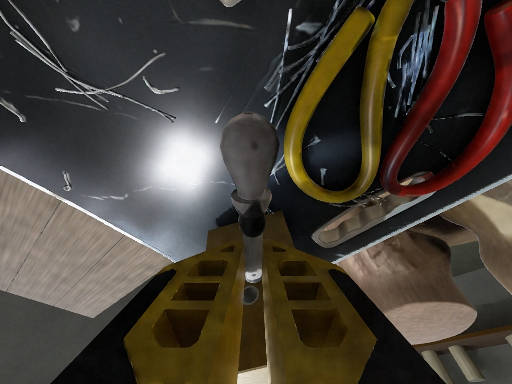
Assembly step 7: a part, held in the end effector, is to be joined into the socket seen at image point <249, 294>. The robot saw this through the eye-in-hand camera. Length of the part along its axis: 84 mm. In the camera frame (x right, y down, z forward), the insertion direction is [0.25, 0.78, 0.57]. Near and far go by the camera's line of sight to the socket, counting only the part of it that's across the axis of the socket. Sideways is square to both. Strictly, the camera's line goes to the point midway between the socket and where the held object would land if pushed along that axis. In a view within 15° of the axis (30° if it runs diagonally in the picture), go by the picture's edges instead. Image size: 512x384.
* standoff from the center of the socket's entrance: 18 mm

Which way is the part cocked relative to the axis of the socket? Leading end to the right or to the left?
left

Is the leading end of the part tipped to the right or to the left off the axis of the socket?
left
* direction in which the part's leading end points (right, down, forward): [0.00, 0.80, 0.60]
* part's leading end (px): (254, 279)

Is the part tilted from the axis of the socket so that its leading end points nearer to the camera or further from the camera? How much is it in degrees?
further, 7°

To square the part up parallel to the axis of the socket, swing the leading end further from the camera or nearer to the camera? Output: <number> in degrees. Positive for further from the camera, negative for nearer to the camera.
-7

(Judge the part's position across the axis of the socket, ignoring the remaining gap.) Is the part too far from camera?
No

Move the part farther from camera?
Yes
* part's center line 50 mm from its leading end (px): (252, 208)
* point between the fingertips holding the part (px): (253, 248)
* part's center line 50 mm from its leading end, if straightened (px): (219, 210)
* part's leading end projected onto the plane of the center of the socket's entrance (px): (262, 295)
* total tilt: 15°
